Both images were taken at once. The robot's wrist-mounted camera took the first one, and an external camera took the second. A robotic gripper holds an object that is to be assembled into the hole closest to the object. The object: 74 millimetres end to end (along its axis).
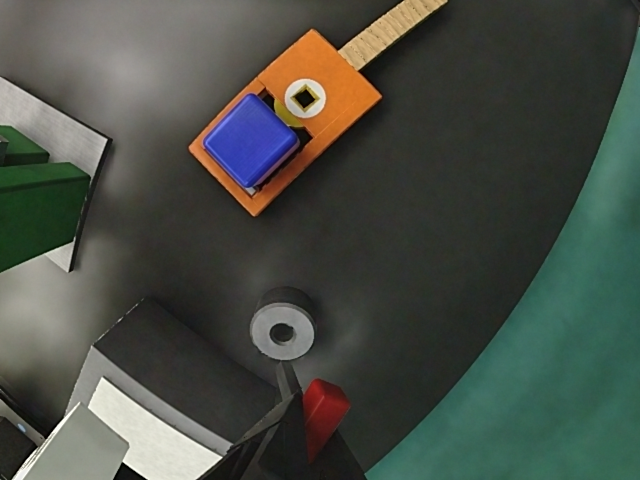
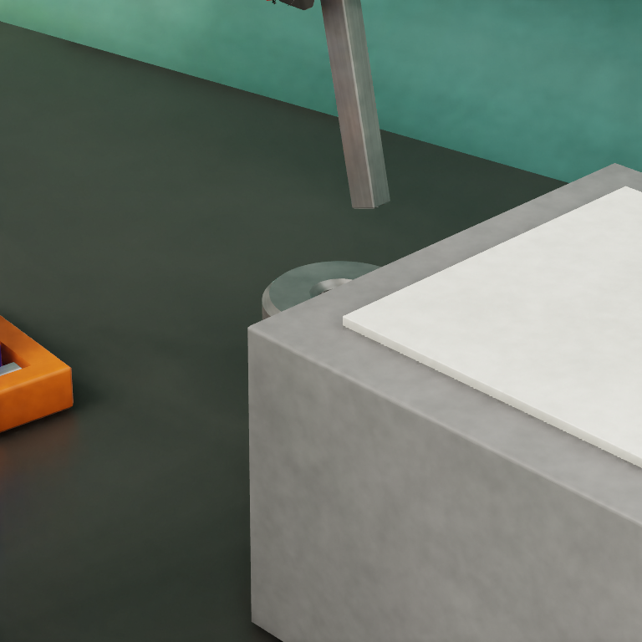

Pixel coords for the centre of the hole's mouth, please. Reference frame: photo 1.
[282, 334]

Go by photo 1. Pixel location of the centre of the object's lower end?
[283, 367]

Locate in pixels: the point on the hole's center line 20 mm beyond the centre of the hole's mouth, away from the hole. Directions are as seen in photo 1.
[280, 351]

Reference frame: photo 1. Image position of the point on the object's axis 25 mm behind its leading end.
[289, 387]

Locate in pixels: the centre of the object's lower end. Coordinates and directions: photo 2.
[371, 205]

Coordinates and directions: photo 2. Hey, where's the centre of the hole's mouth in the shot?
[341, 293]

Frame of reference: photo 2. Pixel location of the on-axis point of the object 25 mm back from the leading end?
[357, 115]

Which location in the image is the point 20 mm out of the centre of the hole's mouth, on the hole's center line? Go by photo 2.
[342, 227]

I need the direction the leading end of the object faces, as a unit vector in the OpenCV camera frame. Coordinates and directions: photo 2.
[0.15, 0.96, 0.25]

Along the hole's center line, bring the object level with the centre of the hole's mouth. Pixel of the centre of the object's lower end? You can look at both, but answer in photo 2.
[369, 290]

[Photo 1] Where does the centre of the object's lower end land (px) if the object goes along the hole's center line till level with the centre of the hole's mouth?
[286, 344]

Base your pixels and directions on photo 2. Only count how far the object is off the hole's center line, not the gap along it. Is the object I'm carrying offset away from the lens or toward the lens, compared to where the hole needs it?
It's offset away from the lens.

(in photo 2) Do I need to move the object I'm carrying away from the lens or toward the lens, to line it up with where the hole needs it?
I need to move it toward the lens.

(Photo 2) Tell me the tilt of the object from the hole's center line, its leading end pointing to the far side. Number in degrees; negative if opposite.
-13

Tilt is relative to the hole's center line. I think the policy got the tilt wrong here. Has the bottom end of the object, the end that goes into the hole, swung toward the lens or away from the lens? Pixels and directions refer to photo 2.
toward

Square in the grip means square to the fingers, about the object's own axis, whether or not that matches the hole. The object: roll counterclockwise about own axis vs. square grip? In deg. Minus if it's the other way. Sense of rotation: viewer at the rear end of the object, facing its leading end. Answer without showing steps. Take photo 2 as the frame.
18

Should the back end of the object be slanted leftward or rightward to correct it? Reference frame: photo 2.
It should be slanted rightward.

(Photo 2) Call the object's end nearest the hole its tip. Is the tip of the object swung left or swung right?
It's swung right.

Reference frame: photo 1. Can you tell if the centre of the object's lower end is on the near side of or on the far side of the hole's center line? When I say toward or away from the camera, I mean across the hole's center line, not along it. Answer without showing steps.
far side

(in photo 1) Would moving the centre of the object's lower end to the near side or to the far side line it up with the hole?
near side
